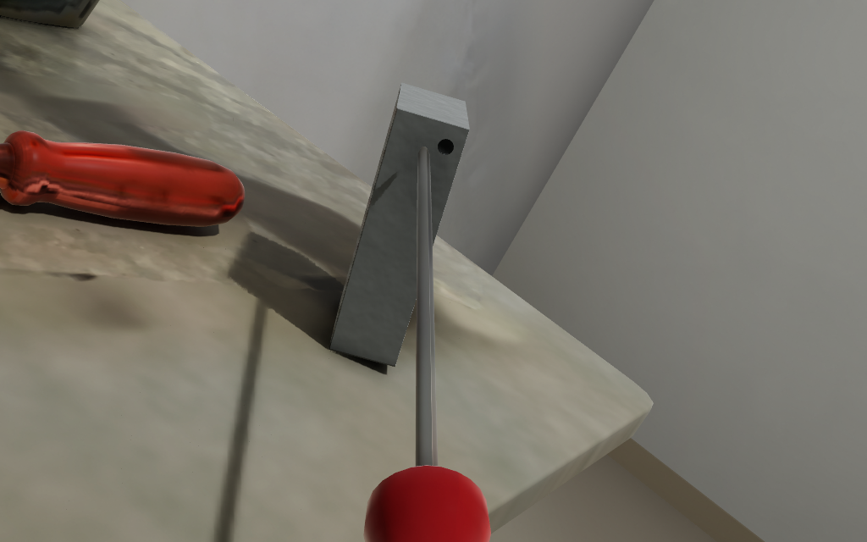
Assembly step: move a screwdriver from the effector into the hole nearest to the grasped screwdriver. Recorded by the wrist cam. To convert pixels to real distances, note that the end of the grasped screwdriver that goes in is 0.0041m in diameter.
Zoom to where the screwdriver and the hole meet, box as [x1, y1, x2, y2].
[360, 100, 470, 210]
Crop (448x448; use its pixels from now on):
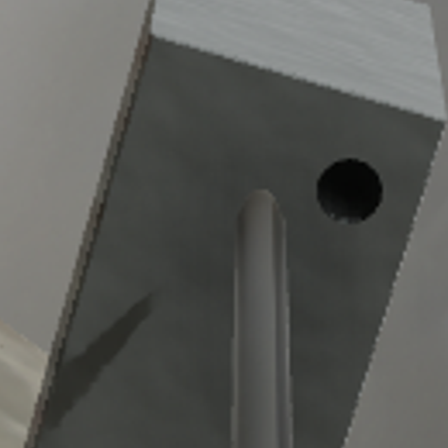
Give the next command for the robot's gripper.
Tilt the screwdriver's rear end 7.8 degrees up in the image, pivoting on its leading end. Move the screwdriver 7.3 mm right. Then guide it straight in.
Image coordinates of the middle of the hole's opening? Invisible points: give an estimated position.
(349, 191)
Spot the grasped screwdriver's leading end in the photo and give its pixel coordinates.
(259, 194)
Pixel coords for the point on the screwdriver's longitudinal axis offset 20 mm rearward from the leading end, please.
(260, 292)
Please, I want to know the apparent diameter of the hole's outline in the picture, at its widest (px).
67
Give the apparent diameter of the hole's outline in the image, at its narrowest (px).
64
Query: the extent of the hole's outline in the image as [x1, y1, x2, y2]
[316, 158, 382, 223]
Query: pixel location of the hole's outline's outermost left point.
(316, 191)
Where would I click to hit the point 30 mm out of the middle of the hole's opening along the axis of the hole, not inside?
(353, 288)
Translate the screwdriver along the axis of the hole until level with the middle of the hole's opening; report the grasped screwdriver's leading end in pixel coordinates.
(260, 185)
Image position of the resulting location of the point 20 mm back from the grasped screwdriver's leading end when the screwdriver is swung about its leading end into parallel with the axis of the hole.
(256, 258)
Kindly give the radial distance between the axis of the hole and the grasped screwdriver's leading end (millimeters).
7.3
